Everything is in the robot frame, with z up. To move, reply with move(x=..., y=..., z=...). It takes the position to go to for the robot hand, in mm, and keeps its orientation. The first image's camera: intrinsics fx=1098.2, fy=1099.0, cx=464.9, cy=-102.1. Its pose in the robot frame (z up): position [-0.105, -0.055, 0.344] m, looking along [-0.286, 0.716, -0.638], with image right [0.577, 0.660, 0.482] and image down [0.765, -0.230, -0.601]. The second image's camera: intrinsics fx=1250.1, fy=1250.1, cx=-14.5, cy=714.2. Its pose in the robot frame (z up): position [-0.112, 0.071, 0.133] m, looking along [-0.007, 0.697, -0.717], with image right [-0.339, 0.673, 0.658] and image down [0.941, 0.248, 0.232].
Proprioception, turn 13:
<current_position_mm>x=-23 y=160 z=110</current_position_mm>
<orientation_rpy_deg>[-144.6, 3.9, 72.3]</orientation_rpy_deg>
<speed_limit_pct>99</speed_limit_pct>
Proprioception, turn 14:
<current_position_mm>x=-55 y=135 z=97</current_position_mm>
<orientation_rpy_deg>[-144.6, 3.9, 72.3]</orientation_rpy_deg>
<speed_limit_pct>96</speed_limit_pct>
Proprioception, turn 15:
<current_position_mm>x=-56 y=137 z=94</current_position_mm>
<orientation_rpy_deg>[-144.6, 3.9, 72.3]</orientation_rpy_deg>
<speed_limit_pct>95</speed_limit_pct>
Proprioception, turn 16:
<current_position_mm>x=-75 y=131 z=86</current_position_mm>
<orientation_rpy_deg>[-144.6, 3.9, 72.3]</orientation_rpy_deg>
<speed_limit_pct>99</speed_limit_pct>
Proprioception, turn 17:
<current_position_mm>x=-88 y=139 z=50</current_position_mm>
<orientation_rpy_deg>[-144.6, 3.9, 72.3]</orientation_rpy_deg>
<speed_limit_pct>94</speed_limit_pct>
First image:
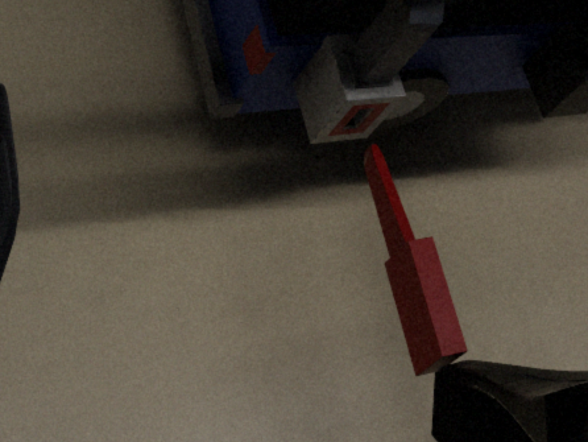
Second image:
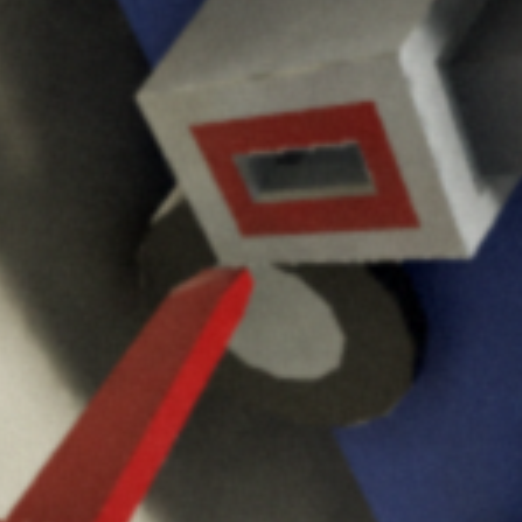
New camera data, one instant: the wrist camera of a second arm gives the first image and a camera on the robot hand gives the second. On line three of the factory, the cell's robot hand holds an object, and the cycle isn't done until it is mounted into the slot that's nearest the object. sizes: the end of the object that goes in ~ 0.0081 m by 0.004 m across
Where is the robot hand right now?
x=-88 y=139 z=50
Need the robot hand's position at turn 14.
x=-55 y=135 z=97
